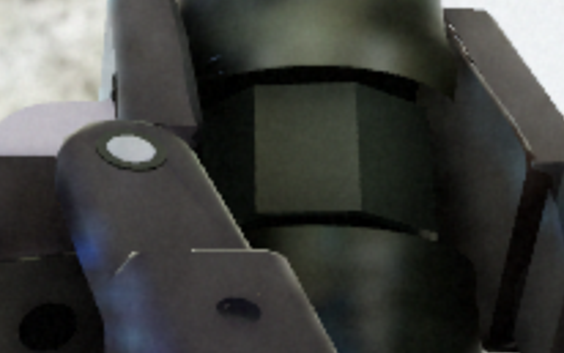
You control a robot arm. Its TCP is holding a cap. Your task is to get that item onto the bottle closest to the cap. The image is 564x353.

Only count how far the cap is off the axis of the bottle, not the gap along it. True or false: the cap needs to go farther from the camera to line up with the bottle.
True
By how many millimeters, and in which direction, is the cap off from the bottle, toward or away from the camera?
3 mm toward the camera
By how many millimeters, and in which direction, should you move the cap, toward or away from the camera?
3 mm away from the camera
